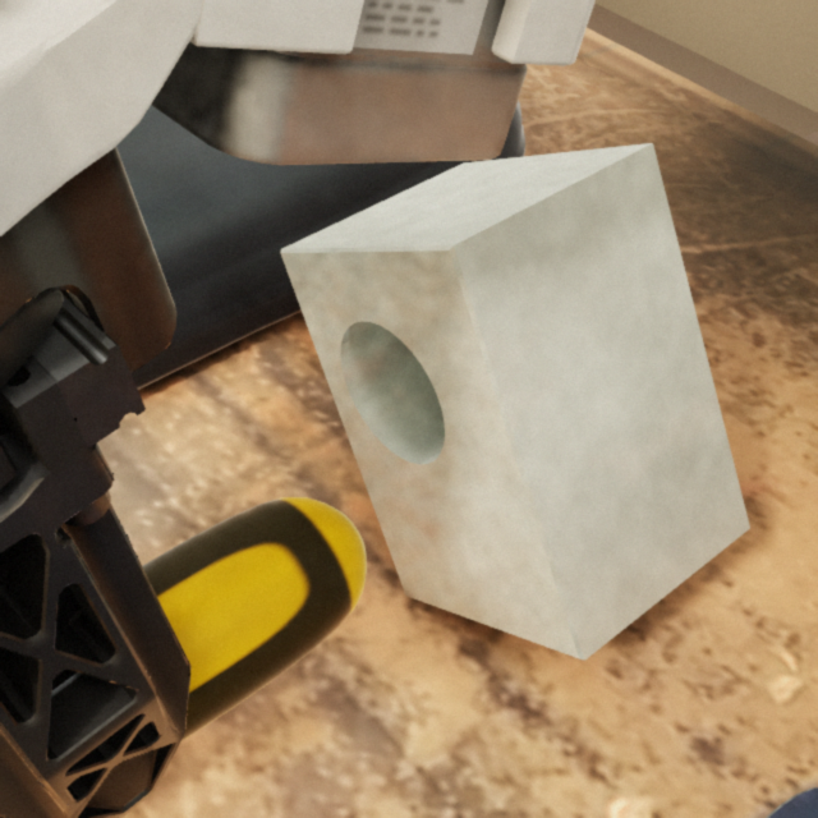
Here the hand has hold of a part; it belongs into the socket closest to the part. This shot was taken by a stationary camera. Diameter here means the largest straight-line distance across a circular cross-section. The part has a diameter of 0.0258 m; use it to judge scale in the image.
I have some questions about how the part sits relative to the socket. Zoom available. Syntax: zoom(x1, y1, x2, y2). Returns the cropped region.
zoom(100, 270, 600, 770)
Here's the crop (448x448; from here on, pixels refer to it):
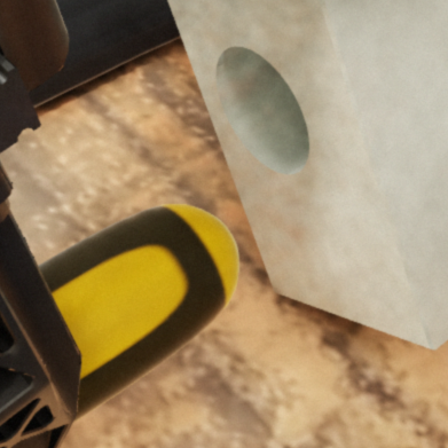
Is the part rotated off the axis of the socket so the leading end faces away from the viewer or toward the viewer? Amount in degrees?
1° toward
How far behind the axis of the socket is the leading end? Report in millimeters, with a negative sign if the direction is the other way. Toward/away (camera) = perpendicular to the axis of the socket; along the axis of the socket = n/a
8.9
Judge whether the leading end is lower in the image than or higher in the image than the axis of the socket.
Lower
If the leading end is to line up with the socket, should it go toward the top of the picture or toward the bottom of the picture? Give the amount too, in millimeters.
16.3 mm up
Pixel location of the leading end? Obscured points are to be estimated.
(225, 235)
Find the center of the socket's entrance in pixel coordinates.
(261, 111)
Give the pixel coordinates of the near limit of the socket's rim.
(291, 90)
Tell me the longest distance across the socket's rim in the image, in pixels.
142
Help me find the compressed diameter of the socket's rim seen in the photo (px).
69
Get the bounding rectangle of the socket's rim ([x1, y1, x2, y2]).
[216, 46, 309, 174]
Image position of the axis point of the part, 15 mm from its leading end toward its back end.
(160, 276)
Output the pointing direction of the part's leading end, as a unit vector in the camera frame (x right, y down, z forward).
[0.76, -0.44, 0.48]
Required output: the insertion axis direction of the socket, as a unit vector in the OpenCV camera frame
[0.75, -0.44, 0.50]
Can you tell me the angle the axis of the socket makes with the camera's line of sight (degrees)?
61
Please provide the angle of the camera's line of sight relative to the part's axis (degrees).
66
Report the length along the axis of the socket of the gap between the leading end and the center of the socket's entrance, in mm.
15.2
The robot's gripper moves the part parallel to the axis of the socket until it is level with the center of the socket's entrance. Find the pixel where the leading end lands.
(286, 197)
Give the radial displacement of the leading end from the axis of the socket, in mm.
18.6
